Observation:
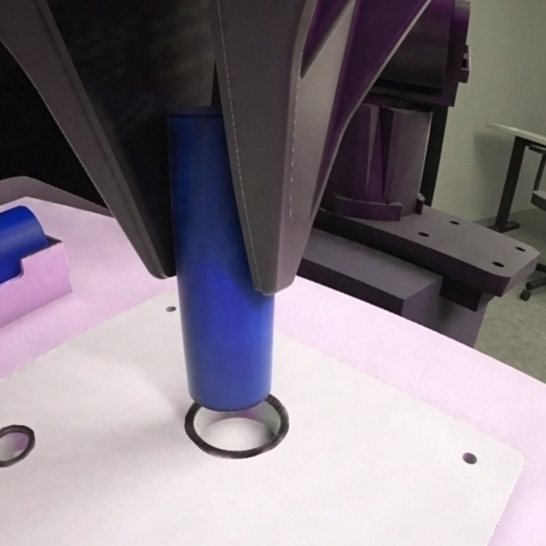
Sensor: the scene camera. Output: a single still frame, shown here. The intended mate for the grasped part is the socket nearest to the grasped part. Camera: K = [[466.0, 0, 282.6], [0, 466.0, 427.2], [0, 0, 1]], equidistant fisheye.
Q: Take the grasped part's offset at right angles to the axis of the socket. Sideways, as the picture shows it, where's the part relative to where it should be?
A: Too far left
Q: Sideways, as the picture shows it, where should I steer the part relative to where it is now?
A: Further right
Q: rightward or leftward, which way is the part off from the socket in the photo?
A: leftward
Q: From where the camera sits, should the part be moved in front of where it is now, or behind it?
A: behind
